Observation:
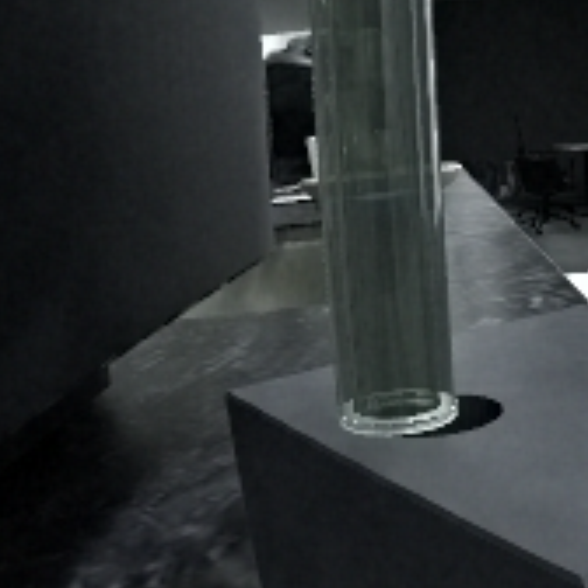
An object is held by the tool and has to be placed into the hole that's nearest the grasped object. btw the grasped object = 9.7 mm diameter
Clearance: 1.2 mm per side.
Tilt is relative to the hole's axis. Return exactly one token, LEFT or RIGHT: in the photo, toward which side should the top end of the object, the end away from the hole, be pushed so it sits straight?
LEFT
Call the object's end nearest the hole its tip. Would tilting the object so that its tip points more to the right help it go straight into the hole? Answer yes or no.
yes
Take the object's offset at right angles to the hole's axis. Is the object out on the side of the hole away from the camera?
No
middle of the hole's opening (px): x=436, y=414
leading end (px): x=398, y=416
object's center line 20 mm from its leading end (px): x=379, y=170
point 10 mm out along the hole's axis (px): x=424, y=307
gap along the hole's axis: 2.6 mm
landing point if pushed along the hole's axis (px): x=401, y=445
